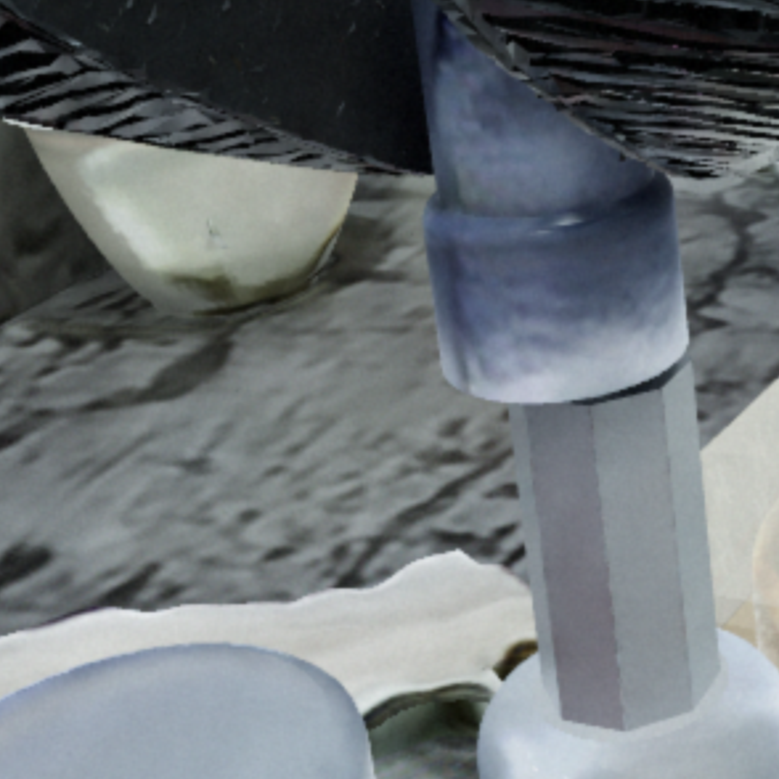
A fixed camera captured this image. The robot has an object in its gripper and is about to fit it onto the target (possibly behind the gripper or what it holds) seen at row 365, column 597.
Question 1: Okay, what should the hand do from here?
Move the object 2.5 mm right and 2.0 mm away from the camera. Then push it straight on.
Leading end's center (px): (565, 350)
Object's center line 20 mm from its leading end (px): (539, 124)
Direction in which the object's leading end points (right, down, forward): [0.08, 0.96, 0.26]
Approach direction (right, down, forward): [0.08, 0.97, 0.25]
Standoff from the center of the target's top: 2.6 mm
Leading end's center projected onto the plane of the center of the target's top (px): (569, 378)
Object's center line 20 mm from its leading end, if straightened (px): (540, 123)
